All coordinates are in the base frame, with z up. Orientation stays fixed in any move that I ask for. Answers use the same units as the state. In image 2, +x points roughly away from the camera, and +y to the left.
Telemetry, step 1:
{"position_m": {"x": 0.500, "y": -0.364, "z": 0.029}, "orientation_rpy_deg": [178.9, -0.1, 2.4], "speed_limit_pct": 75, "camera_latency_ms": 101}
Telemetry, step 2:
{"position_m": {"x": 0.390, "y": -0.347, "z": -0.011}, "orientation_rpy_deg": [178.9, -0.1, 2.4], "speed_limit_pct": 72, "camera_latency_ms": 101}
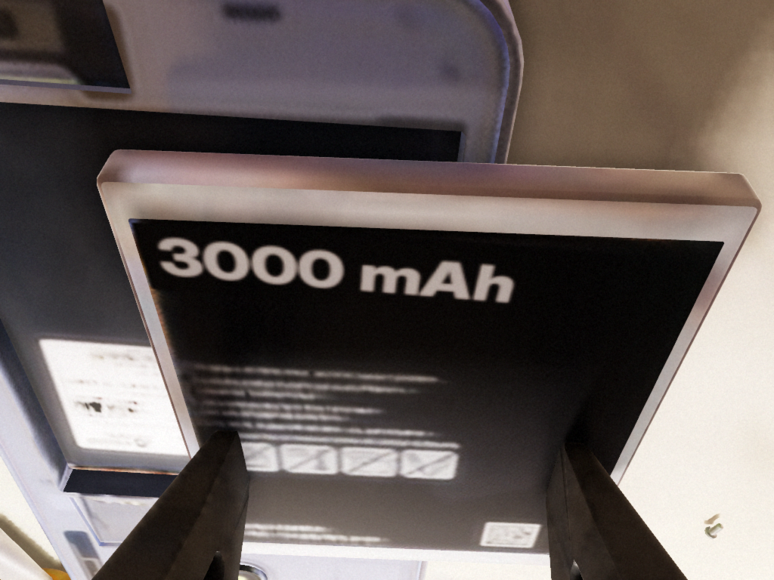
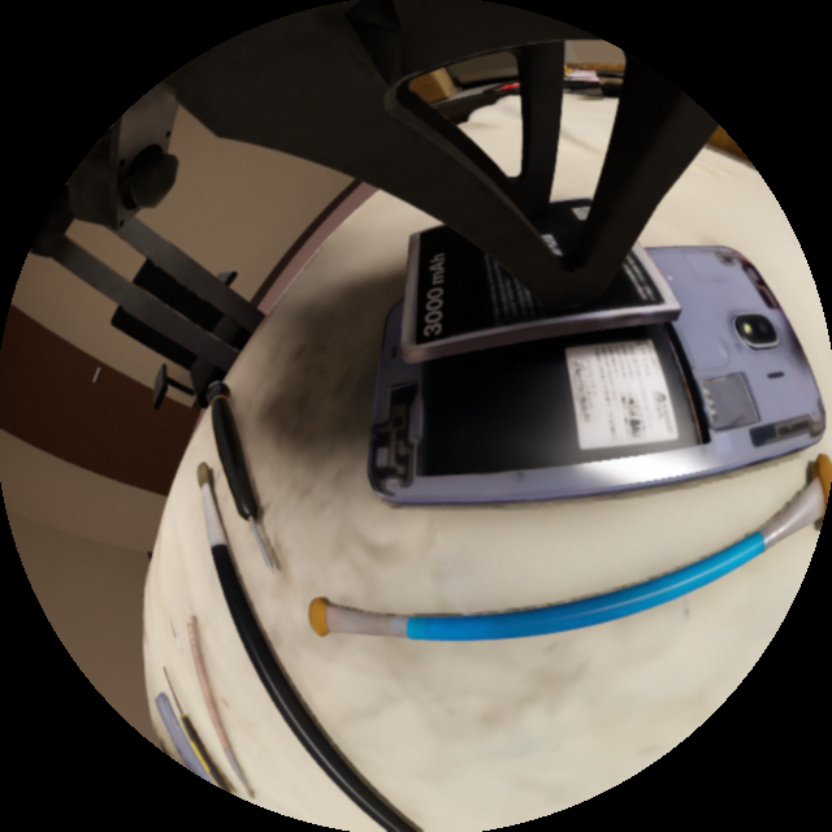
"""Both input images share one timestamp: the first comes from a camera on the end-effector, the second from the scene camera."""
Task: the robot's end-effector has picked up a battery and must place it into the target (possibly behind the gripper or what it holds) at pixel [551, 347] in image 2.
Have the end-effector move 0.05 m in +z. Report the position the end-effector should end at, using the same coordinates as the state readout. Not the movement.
{"x": 0.390, "y": -0.347, "z": 0.039}
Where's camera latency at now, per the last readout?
101 ms
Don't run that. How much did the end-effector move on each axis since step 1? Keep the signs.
{"x": -0.110, "y": 0.017, "z": -0.040}
